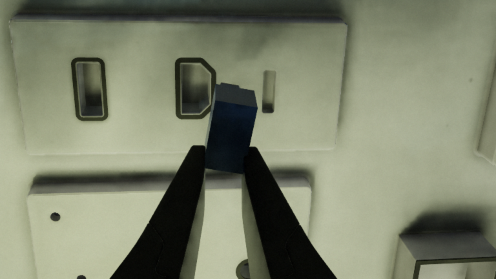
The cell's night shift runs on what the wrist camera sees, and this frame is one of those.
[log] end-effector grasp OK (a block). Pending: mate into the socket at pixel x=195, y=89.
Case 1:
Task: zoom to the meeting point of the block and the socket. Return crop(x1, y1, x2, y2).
crop(130, 30, 290, 190)
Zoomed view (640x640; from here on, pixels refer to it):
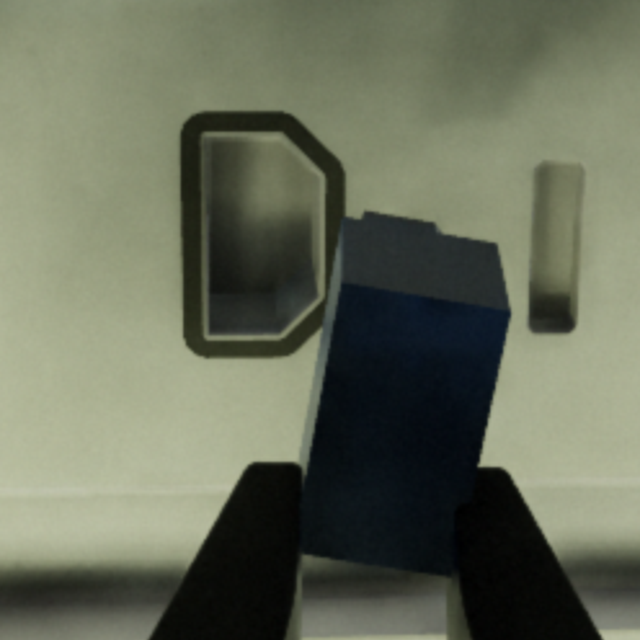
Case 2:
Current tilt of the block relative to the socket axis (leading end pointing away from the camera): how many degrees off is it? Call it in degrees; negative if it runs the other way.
1
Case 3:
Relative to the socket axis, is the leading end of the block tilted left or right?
right
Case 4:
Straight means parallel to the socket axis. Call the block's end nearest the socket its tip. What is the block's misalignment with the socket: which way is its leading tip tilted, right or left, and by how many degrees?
Right, 4 degrees
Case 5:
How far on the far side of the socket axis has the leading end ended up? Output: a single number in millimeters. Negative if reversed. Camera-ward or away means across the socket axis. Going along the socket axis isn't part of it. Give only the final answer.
2.0
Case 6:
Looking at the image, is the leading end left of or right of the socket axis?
right
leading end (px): (393, 314)
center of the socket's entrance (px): (263, 237)
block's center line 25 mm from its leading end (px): (399, 428)
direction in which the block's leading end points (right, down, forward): [-0.05, -0.38, 0.92]
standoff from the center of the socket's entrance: 20.7 mm
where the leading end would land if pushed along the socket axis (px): (373, 239)
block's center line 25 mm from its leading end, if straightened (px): (424, 428)
